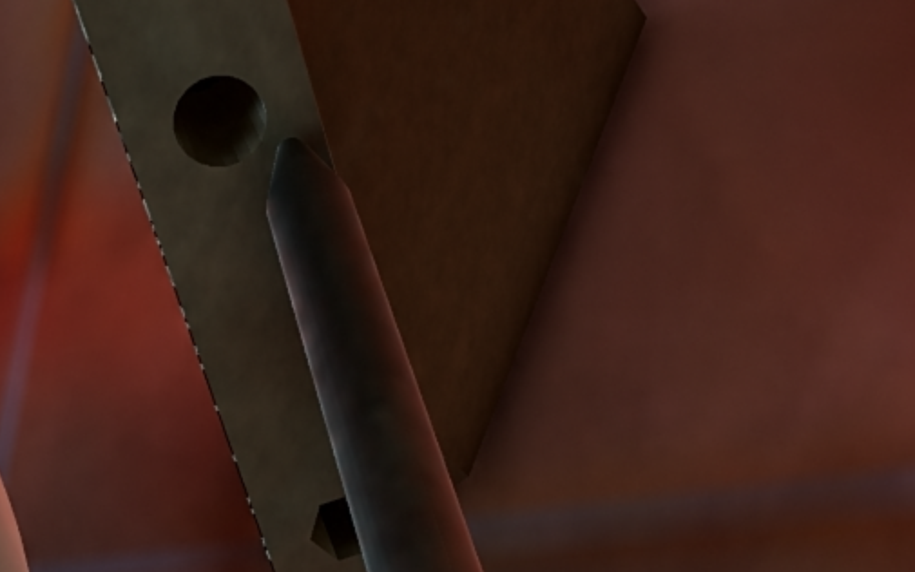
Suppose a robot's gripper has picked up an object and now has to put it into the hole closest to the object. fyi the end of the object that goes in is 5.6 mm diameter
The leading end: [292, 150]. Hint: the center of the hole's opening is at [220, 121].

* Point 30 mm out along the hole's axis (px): [303, 314]
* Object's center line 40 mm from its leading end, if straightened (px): [430, 430]
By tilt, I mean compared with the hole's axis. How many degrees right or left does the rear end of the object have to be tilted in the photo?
5° right.
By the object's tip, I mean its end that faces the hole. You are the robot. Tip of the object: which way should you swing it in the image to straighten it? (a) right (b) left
b
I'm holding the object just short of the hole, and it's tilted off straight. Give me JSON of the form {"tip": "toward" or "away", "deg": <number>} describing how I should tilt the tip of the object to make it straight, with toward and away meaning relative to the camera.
{"tip": "away", "deg": 4}
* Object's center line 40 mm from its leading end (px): [390, 495]
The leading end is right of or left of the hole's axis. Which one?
Right
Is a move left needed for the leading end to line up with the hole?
Yes
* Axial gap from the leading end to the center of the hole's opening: 0.0010 m
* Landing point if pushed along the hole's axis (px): [289, 145]
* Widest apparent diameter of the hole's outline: 95 px
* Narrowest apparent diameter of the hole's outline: 91 px
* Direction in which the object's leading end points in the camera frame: [-0.21, -0.66, 0.73]
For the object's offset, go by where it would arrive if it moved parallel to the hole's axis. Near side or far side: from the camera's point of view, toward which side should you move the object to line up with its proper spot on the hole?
Near side
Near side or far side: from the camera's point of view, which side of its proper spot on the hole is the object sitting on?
Far side
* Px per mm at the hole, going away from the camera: 14.6
